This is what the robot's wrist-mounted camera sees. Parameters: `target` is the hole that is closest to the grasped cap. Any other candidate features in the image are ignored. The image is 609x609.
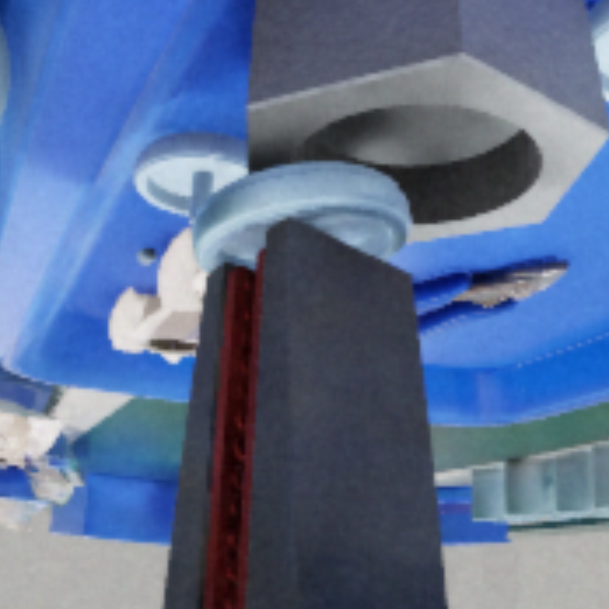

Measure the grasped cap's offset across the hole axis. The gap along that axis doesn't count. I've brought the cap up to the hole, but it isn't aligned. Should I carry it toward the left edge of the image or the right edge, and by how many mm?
The right edge, 18 mm

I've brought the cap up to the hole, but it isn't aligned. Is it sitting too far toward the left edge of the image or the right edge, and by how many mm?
The left edge, 18 mm

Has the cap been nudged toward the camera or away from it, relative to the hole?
Away from it

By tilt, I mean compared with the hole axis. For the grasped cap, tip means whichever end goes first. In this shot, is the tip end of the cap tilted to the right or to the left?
It's tilted to the left.

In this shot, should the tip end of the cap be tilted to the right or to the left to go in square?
It should be tilted to the right.

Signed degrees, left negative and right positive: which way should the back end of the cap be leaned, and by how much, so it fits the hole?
-9.7°
